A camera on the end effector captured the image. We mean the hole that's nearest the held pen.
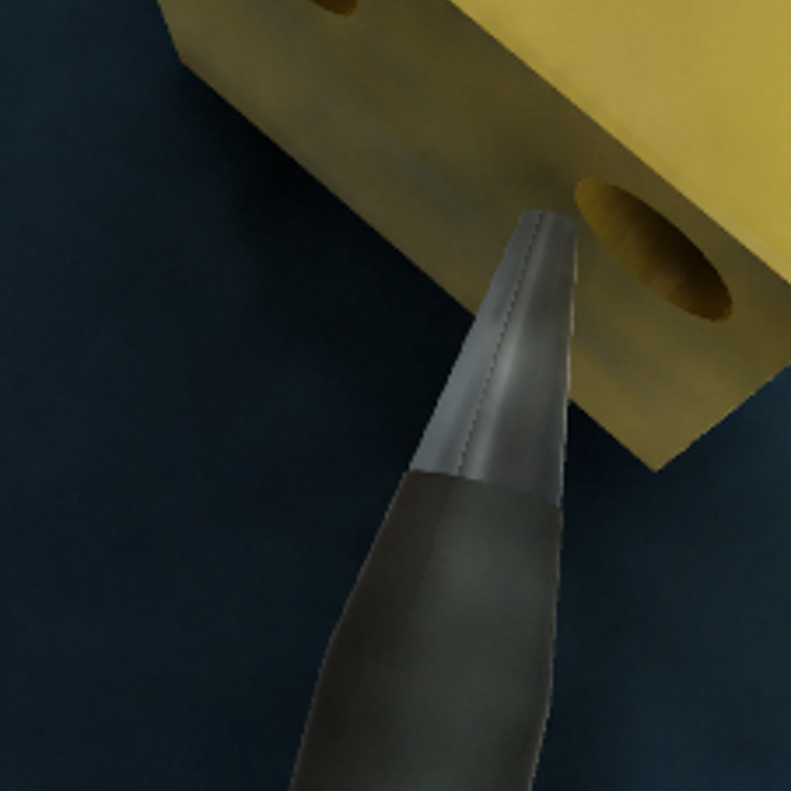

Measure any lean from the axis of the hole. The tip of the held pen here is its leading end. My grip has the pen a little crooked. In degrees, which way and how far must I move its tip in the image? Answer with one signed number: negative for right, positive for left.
-27.3°
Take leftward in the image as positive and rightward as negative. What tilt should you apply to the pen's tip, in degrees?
-27.3°
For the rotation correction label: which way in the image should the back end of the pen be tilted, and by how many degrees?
Left, 27.3°
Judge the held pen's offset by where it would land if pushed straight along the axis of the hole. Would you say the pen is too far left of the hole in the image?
Yes
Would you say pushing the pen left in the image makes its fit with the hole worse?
Yes
